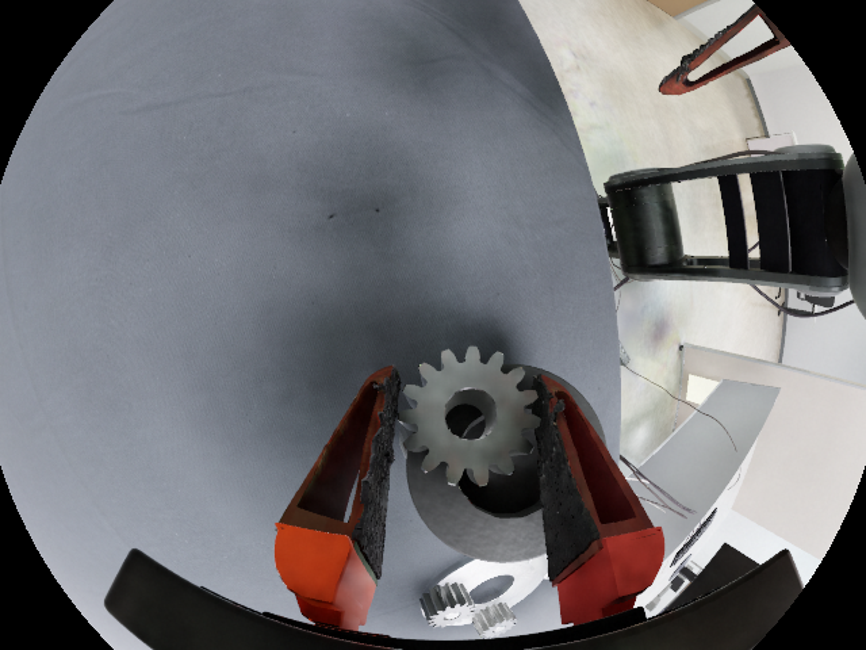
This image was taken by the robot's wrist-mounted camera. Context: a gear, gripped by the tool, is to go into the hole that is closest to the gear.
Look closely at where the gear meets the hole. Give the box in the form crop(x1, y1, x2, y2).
crop(320, 270, 700, 650)
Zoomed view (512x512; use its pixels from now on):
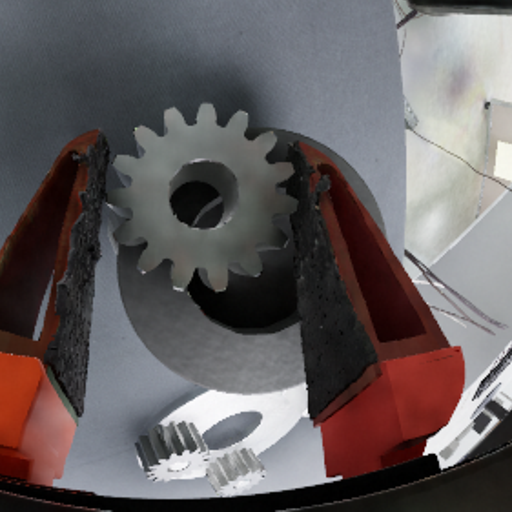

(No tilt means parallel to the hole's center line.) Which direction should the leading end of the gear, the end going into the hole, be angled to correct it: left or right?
right

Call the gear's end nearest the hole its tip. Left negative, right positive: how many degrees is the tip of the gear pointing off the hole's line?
-3°

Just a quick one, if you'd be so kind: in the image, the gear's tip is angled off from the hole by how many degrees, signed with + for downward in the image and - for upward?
-3°

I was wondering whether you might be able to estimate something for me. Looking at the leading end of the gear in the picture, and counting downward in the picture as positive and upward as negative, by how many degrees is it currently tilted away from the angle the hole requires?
-3°

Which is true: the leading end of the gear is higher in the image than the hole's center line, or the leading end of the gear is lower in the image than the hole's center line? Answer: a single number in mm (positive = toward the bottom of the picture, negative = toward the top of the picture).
-14.7
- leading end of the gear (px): (195, 208)
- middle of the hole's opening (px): (259, 259)
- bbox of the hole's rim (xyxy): [180, 184, 333, 334]
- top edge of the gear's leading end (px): (193, 133)
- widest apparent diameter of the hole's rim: 154 px
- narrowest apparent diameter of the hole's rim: 148 px
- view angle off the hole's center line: 10 deg
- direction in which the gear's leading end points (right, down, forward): [0.03, 0.42, 0.91]

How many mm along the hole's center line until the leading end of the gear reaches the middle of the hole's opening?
Can't tell exactly from nearly end-on: roughly 2 to 15 mm. A look from the side would settle it.
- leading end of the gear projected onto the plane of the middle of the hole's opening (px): (195, 210)
